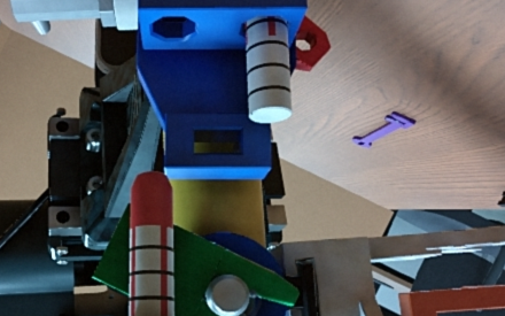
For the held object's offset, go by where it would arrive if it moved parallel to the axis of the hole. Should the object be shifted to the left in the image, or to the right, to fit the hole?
It should be shifted to the right.
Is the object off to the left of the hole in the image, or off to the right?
It's off to the left.
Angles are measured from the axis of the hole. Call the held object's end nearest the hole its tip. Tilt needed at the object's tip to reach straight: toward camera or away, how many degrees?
Toward, 6°
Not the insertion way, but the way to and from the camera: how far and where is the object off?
1.4 mm too far from the camera
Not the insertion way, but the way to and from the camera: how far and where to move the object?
1.4 mm closer to the camera
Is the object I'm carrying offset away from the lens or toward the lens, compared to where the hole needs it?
It's offset away from the lens.
